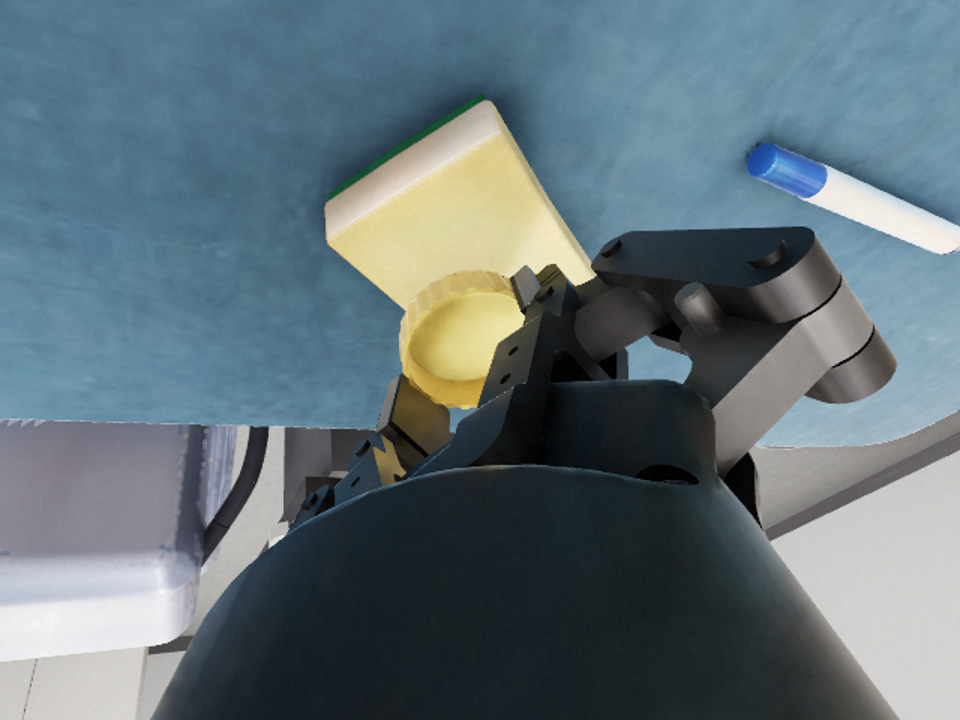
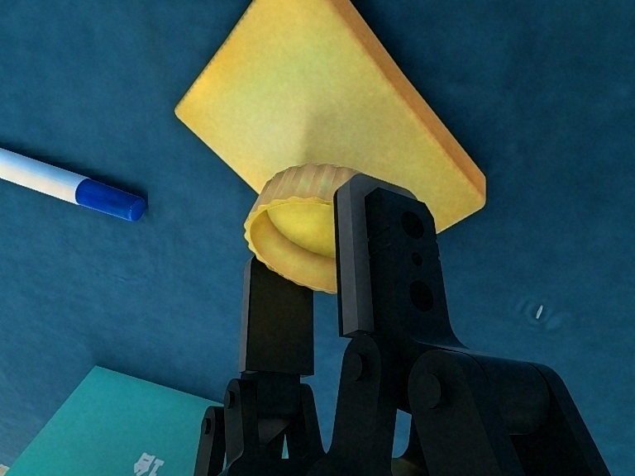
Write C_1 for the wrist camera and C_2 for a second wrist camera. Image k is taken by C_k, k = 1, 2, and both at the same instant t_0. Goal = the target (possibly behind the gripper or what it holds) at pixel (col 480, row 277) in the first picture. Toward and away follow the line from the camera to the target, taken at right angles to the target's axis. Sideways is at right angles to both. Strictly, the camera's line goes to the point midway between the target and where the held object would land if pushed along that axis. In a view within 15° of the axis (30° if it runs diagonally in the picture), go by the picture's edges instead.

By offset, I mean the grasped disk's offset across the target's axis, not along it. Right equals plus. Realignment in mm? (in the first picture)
9 mm

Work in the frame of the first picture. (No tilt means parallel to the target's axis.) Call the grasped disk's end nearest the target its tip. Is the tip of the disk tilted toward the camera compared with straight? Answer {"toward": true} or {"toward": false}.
{"toward": false}

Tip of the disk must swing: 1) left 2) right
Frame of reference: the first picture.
2

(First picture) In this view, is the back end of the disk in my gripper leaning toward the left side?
No

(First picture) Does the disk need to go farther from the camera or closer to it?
Farther from the camera, by 10 mm.

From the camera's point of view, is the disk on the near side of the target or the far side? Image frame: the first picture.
The near side.
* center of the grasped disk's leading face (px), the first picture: (467, 329)
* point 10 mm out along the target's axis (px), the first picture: (485, 297)
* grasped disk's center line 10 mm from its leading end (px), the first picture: (473, 346)
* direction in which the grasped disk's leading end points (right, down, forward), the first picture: [-0.22, -0.58, 0.79]
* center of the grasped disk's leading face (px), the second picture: (334, 214)
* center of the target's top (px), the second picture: (324, 152)
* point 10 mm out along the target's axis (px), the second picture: (315, 164)
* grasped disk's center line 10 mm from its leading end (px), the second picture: (327, 241)
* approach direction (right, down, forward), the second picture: [0.28, -0.56, 0.78]
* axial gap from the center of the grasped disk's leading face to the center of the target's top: 30 mm
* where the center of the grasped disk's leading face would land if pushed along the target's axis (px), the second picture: (356, 170)
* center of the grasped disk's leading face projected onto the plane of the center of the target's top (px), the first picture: (453, 265)
